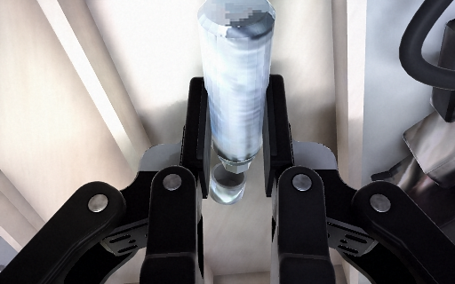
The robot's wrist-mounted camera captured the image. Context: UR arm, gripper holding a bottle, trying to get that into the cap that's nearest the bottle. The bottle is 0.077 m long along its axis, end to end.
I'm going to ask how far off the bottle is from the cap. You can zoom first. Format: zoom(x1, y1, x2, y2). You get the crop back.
zoom(170, 50, 350, 230)
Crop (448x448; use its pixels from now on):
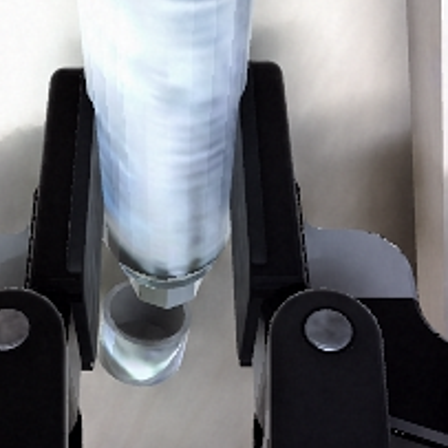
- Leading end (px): [166, 277]
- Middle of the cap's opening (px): [147, 311]
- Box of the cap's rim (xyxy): [109, 283, 185, 341]
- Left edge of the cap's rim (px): [109, 303]
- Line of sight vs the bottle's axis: 33°
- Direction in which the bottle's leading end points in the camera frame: [0.02, 0.59, 0.81]
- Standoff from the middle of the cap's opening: 13.4 mm

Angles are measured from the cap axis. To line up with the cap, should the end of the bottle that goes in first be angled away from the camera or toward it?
toward

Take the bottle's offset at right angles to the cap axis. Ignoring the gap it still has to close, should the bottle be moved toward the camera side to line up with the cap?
No

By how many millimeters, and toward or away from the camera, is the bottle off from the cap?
3.0 mm toward the camera.

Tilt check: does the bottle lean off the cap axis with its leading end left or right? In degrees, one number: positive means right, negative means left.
+7
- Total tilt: 14°
